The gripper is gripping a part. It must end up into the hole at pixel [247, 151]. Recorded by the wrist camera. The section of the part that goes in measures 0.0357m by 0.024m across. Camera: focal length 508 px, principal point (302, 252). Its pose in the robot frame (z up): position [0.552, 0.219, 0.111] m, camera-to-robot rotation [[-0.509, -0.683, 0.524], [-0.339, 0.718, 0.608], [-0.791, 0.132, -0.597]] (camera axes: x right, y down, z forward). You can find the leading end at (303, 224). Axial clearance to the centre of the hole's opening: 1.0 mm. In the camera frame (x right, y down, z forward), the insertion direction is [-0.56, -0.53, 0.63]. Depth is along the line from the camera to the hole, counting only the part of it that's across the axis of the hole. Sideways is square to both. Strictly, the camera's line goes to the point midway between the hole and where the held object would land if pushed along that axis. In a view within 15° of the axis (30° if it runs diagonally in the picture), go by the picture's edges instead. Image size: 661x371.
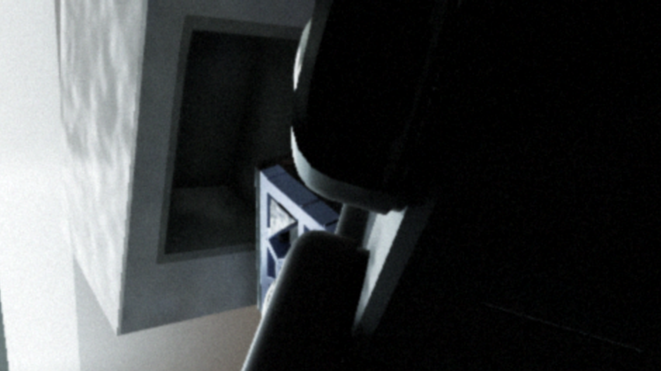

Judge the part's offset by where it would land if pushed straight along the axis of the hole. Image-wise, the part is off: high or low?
Low
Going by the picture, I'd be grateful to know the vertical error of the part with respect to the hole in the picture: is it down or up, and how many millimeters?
Down, 3 mm
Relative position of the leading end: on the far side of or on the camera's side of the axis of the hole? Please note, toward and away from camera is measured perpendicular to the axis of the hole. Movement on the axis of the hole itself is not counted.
Far side
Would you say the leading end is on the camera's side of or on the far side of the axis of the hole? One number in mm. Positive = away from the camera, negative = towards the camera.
21
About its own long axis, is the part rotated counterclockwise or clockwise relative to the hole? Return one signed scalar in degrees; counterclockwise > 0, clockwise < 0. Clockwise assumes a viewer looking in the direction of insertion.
14
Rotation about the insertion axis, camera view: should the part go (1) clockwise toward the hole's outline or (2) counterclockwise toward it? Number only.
1
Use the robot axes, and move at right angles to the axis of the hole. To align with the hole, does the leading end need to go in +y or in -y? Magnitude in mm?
-y, 15 mm
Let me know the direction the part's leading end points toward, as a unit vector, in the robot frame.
[0.98, 0.19, 0.00]
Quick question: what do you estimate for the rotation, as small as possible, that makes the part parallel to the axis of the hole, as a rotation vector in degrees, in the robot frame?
[0, 0, 0]
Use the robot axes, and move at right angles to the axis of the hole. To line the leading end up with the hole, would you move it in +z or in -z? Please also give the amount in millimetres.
+z, 15 mm
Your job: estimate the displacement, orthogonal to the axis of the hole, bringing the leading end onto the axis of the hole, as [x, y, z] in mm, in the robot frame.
[2.8, -14.7, 15.4]
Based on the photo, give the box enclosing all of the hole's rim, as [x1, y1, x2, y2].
[162, 21, 335, 255]
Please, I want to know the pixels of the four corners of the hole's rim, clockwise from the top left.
(191, 21), (335, 44), (284, 238), (162, 255)
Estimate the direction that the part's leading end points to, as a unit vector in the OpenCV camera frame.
[-0.57, -0.53, 0.63]
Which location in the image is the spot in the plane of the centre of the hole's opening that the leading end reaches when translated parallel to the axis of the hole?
(300, 222)
